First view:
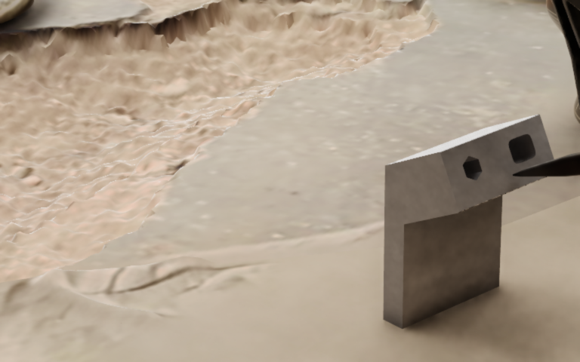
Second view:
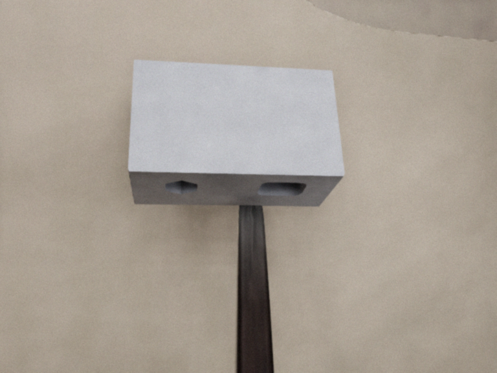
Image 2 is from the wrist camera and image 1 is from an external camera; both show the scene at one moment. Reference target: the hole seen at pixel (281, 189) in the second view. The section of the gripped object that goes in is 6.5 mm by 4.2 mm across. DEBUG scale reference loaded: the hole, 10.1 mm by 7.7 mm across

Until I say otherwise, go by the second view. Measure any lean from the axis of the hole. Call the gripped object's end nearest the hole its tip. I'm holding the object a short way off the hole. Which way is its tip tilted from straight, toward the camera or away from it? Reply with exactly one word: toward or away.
toward
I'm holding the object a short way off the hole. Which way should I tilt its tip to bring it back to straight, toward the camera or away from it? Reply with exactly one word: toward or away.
away
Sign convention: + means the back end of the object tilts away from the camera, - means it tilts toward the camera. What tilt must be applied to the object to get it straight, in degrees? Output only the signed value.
-3
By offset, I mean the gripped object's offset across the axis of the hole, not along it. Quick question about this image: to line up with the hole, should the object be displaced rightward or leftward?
It should be displaced rightward.
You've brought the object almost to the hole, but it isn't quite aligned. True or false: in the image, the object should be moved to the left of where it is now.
False
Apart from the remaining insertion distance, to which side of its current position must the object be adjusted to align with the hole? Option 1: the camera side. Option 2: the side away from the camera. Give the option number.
1
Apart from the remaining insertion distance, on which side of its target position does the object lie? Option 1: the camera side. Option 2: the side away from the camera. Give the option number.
2
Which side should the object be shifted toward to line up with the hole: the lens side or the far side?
the lens side
